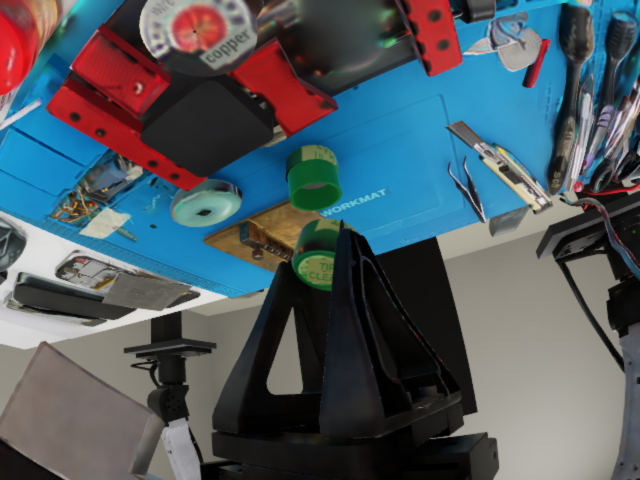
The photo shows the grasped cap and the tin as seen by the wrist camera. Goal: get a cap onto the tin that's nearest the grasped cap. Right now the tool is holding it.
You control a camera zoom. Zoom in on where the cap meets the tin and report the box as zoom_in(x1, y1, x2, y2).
zoom_in(240, 130, 420, 310)
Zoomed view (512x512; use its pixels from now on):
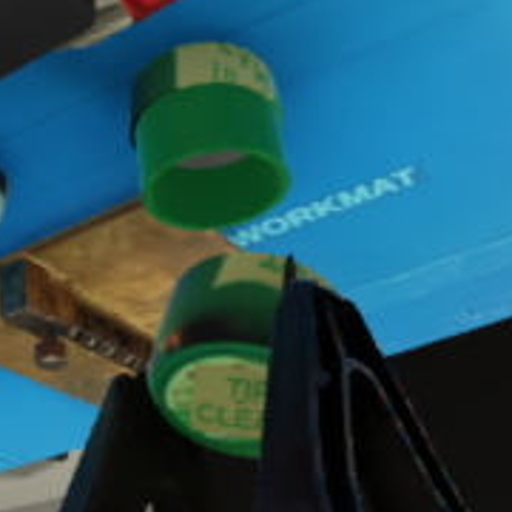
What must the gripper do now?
Tilt the cap's rear end 16° to the right and 22° away from the viewer, pivoting on its leading end. Move the cap 3.5 mm to the left and 0.7 mm away from the viewer. Then push it straight on.
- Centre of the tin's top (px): [216, 191]
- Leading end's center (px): [259, 322]
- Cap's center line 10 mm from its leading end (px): [248, 368]
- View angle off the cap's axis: 46°
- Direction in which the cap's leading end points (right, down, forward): [0.18, -0.69, 0.70]
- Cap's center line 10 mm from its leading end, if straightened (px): [268, 380]
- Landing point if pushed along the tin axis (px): [235, 185]
